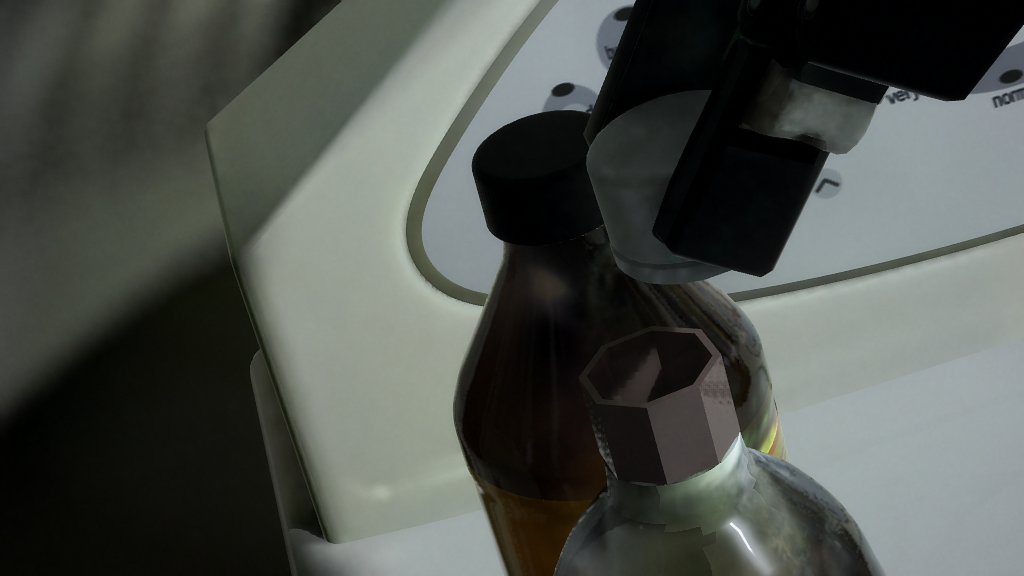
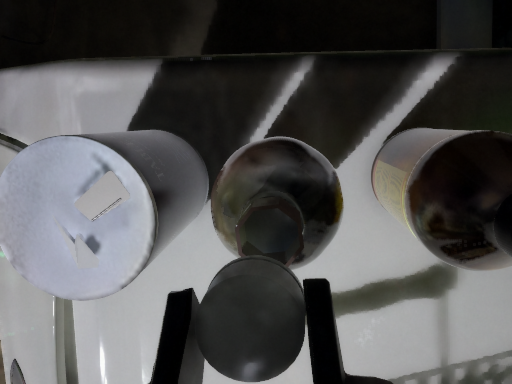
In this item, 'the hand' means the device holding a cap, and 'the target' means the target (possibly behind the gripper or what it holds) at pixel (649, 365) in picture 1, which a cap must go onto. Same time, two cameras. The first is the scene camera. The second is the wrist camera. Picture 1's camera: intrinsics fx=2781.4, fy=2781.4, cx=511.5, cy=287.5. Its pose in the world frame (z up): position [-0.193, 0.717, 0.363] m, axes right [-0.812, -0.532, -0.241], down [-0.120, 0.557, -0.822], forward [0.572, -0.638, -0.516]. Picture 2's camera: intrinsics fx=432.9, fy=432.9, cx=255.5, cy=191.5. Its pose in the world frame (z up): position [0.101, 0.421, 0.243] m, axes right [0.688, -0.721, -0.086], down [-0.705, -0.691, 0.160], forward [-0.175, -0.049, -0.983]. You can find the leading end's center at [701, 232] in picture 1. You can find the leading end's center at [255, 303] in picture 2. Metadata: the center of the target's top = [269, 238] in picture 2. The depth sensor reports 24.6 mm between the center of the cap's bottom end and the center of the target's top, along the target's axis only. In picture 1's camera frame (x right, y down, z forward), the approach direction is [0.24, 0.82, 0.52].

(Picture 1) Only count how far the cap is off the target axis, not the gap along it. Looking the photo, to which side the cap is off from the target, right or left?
Right

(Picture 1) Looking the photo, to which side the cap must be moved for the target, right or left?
Left

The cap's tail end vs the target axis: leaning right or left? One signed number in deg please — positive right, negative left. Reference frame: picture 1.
-3.6

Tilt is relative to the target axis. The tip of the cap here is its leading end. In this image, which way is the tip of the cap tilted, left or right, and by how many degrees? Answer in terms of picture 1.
Right, 3.6 degrees

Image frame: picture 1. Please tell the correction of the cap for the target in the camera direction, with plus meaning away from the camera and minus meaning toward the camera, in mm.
+1 mm
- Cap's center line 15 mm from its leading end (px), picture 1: [677, 160]
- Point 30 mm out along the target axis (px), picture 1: [611, 223]
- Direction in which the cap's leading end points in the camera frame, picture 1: [0.30, 0.81, 0.51]
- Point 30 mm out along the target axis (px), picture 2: [263, 265]
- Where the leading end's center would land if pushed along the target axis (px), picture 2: [261, 275]
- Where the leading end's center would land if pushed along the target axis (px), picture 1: [729, 349]
